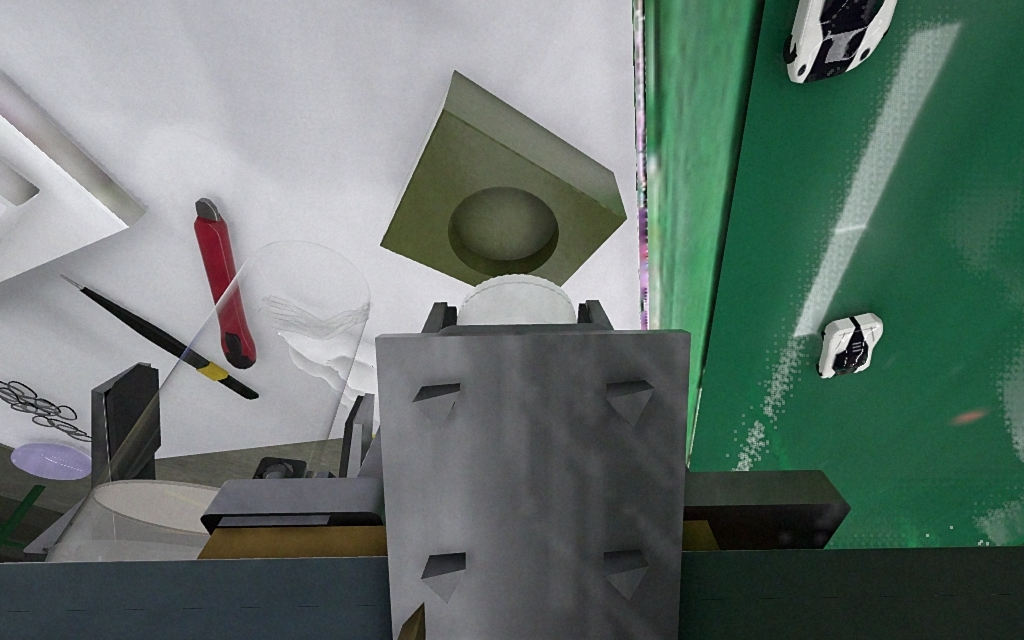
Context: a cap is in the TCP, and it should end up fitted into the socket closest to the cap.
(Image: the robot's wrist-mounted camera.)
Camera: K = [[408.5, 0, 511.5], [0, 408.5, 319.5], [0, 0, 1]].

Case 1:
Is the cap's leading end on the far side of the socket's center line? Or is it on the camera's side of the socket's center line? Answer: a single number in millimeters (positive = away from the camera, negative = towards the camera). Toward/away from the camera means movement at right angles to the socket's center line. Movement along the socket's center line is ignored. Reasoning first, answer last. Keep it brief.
Leading end at (516, 317), socket at (503, 236)
Gap along the axis ≈ 36.7 mm
Pushed straight in, it lands at (516, 247)
Its miss has a component of 10.5 px away from the camera
Scale that way ≈ 2.07 px/mm
Offset = 10.5 / 2.07 = 5.1 mm
Final answer: +5.1

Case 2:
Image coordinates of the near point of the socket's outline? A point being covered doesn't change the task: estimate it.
(503, 186)

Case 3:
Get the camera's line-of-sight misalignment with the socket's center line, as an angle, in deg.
37°

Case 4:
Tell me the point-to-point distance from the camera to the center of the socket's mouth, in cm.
16.0 cm
